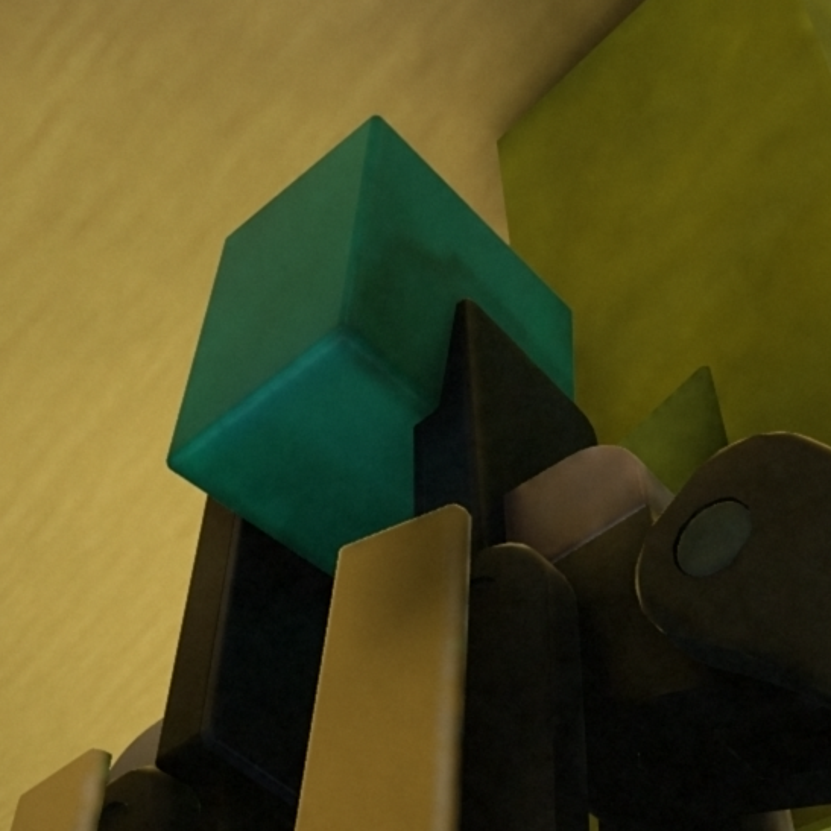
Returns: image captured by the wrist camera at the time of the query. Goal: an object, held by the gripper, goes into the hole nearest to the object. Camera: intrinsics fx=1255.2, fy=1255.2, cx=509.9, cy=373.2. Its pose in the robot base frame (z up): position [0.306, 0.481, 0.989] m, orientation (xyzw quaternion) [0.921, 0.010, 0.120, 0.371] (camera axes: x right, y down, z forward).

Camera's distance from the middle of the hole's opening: 14.9 cm
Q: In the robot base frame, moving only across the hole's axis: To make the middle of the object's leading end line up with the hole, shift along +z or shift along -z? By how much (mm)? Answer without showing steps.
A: +z, 2.4 mm
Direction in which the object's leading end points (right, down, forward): [0.62, 0.55, 0.56]
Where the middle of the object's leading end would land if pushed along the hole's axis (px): (651, 524)
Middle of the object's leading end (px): (499, 464)
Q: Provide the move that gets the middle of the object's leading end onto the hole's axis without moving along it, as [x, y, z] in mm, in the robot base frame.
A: [0.6, 1.0, 2.4]
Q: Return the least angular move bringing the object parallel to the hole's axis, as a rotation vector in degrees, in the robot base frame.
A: [4, 6, 12]
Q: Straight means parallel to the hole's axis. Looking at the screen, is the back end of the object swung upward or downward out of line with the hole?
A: upward
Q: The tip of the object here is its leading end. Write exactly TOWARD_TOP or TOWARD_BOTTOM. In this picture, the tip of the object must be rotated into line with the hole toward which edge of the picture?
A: TOWARD_TOP
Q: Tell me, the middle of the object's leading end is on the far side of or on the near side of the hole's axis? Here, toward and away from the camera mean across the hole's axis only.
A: Far side
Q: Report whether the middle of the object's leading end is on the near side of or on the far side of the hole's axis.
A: Far side
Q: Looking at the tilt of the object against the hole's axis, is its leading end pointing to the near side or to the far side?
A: Far side
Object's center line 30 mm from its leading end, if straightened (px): (259, 369)
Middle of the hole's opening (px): (664, 534)
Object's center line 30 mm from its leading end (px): (300, 302)
